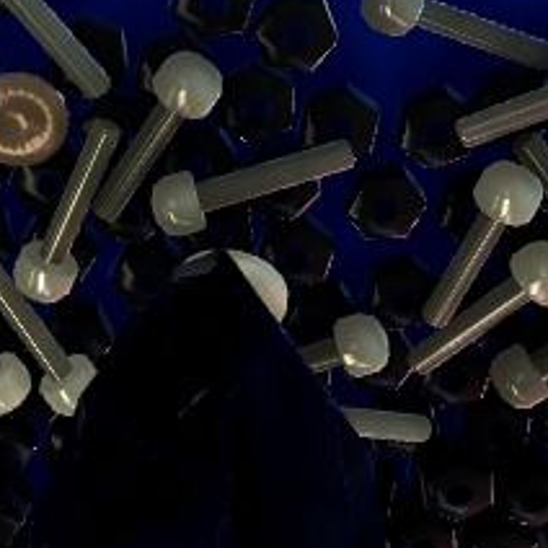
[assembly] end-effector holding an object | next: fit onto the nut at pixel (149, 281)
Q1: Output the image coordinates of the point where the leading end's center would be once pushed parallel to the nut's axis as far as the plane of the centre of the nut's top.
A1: [229, 267]

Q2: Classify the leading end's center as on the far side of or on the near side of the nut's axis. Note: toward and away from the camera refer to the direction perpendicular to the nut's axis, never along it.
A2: Near side

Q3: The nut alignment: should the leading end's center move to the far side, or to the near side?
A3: Far side

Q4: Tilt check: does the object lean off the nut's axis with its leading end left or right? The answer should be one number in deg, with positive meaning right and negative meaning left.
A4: 11

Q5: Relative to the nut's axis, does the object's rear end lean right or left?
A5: Left

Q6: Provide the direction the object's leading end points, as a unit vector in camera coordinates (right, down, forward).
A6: [0.19, -0.64, 0.74]

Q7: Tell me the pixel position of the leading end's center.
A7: [231, 288]

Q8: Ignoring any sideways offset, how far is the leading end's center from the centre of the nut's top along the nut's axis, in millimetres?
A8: 4 mm

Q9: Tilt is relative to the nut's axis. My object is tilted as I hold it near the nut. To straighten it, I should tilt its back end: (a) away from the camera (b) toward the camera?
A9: b

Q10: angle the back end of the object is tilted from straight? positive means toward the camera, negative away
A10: -14°
